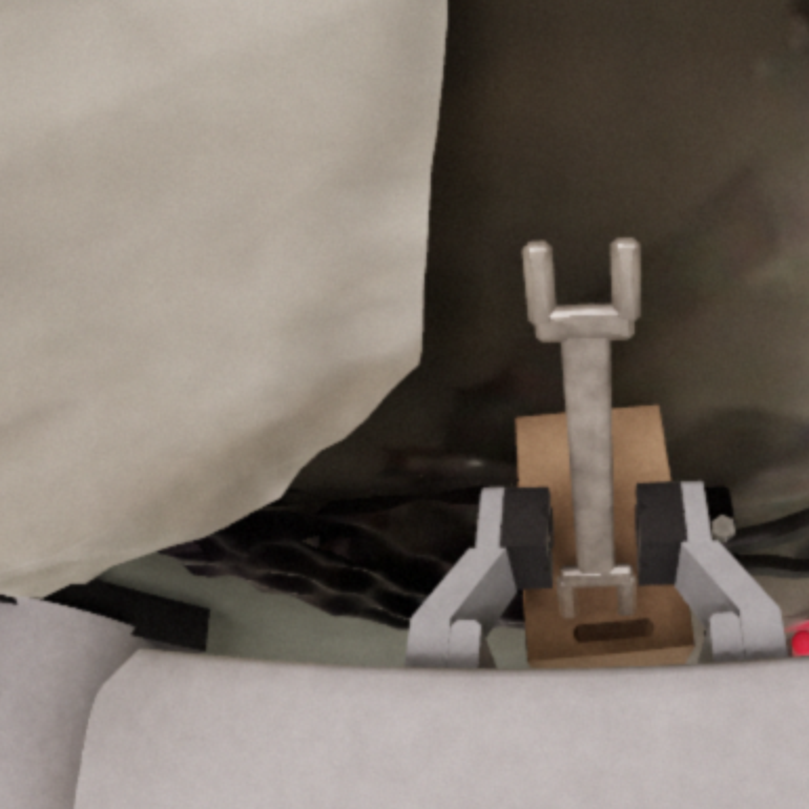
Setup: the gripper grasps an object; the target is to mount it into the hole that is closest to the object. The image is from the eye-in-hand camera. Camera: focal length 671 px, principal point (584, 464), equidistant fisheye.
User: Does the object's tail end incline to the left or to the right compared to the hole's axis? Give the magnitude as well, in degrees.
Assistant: left, 0.5°

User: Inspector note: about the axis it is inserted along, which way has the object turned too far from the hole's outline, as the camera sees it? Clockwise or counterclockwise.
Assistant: clockwise

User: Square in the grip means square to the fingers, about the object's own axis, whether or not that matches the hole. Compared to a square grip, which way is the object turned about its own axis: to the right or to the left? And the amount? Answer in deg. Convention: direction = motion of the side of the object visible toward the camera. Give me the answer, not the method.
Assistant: right, 0.2°

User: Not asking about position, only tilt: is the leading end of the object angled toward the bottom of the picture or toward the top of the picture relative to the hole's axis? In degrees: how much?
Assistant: down, 22.5°

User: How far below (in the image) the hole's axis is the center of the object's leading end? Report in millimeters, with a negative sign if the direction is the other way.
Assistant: -4.1

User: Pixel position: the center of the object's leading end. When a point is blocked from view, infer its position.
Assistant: (598, 614)

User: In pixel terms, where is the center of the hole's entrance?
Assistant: (613, 630)

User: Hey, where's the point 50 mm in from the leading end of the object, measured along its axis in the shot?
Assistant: (591, 470)

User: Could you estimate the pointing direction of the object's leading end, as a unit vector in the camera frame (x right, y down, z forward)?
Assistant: [0.04, 0.77, 0.64]

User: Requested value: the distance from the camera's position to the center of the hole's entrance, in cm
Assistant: 17.8 cm

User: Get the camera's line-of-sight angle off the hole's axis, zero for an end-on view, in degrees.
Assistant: 13.4°

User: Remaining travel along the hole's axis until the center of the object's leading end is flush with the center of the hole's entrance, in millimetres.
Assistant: Hard to tell when looking along the axis: roughly 0 to 17 mm. A side view would settle it.

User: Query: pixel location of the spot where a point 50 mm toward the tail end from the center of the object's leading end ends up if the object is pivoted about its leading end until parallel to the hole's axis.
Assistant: (593, 549)

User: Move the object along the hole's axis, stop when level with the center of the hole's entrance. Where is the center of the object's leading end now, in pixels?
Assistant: (598, 615)
